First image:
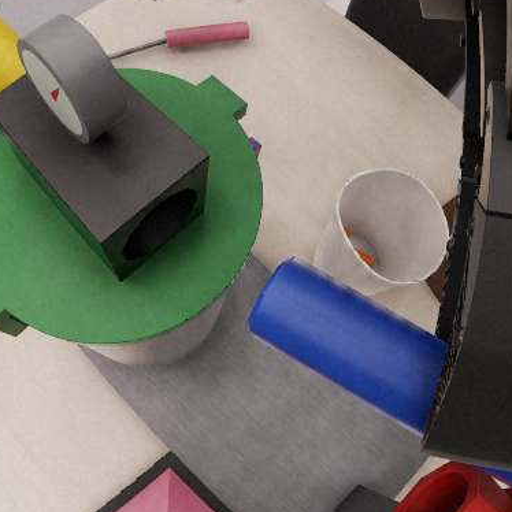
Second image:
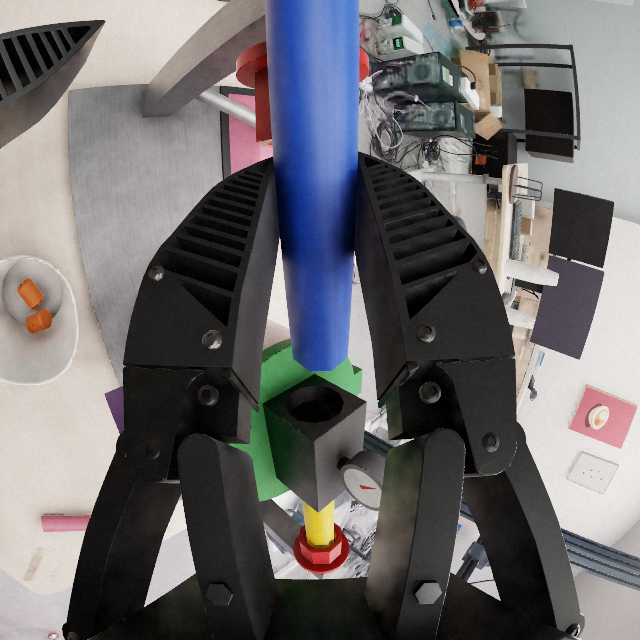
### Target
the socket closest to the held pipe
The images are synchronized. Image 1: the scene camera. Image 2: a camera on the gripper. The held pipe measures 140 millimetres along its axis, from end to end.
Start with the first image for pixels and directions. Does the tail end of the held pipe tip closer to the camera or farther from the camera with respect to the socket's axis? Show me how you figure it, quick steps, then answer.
If it were straight, the held pipe would be seen about 88° from end-on
It's seen about 80° from end-on
Its tail end leans 88 - 80 = 8° closer to the camera, so its leading end points farther from the camera
Answer: closer
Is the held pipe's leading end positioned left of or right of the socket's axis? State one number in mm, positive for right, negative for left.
+8.2
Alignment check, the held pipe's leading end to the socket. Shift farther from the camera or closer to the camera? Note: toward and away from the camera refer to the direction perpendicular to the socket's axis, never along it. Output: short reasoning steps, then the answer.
The first image: leading end at [268, 293], socket at [160, 225]
The second image: leading end at [320, 352], socket at [314, 403]
Let g be the gap along the axis, d the offset away from the first image's camera, and s the offset to the right in the first image
s ≈ 8.2 mm
In the first image it looks 32.2 mm out along the axis: 0.95 g + 0.32 d - 0.01 s = 32.2
In the second image it looks 3.2 mm across the axis (right is positive): -0.85 d - 0.53 s = 3.2
Solving: g = 37.0 mm, d = -8.9 mm
Answer: farther
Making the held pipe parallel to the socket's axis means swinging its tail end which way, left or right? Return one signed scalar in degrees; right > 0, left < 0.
-14
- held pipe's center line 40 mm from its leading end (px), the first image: [400, 371]
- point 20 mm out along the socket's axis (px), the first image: [206, 272]
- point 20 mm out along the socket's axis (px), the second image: [313, 370]
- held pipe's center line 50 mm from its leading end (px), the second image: [317, 242]
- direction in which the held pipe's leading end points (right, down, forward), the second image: [0.02, 0.75, 0.66]
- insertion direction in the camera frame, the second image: [0.02, 0.91, 0.42]
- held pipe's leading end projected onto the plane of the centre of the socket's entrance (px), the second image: [321, 418]
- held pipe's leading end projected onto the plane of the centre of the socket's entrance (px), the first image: [173, 198]
